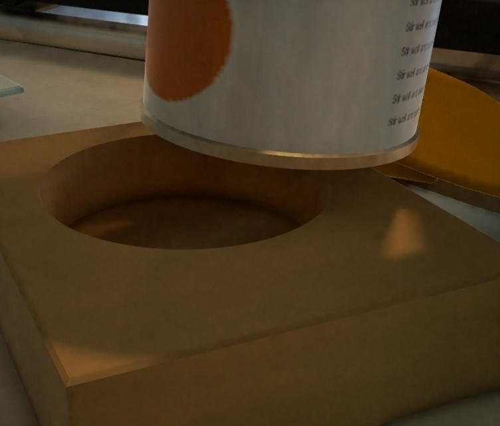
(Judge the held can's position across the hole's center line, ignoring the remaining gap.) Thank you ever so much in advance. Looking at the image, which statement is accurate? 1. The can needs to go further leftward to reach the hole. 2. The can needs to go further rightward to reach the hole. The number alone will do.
1

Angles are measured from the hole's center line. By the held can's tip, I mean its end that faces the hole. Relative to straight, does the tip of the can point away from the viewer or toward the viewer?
toward

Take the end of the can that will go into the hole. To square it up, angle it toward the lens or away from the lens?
Away from the lens

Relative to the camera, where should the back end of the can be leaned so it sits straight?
Toward the camera

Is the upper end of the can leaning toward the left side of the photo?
No

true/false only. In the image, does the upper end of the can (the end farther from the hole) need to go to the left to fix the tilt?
true

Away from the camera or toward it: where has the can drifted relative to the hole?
Away from it

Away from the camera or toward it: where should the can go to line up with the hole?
Toward it

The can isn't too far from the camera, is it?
Yes, it is.
